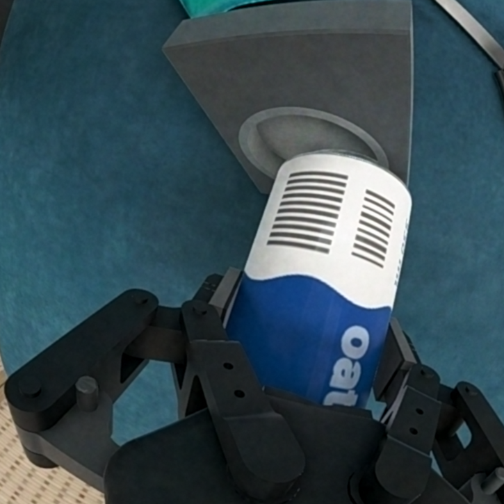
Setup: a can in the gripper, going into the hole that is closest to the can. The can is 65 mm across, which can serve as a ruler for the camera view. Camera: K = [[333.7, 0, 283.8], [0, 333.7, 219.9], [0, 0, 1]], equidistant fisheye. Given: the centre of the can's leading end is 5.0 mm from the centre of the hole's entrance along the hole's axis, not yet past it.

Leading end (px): (347, 179)
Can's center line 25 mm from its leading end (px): (335, 226)
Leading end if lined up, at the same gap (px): (309, 167)
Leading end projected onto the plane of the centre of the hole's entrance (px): (349, 171)
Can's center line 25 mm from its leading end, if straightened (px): (335, 226)
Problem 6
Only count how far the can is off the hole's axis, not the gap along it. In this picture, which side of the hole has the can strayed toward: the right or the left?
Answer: It has strayed toward the right.
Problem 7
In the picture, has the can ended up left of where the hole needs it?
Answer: No
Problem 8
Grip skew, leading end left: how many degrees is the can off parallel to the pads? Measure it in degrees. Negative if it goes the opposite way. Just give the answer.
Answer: 0
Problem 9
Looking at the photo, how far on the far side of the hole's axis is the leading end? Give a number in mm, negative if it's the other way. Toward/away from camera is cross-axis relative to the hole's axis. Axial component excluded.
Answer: 1.7
